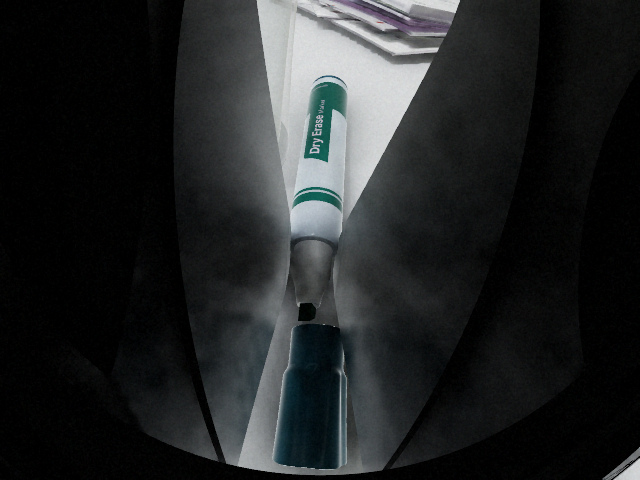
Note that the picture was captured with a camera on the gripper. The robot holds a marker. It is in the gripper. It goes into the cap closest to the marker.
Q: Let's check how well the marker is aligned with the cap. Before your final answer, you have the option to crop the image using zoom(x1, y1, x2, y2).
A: zoom(220, 190, 380, 350)
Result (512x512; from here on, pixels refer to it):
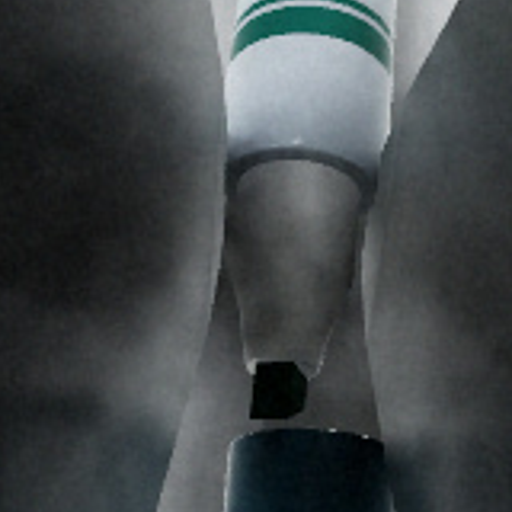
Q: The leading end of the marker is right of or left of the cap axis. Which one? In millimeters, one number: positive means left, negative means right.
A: 3.5
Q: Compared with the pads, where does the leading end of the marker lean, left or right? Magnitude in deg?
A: 1° left
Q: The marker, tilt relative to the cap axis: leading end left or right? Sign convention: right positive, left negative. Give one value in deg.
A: -1
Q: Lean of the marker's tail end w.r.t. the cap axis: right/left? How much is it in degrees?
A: 1° right
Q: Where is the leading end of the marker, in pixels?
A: (274, 424)
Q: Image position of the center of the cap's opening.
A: (314, 451)
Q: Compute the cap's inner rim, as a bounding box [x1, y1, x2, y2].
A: [239, 429, 389, 469]
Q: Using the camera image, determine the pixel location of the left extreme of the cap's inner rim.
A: (239, 445)
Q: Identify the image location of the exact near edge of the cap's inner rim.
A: (317, 430)
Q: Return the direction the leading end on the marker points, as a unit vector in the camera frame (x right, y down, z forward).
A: [-0.07, 0.84, -0.54]
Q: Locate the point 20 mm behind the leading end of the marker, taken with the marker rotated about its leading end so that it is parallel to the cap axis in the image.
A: (291, 217)
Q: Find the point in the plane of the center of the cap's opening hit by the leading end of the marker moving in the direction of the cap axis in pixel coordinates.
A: (272, 449)
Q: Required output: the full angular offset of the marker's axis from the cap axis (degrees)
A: 1
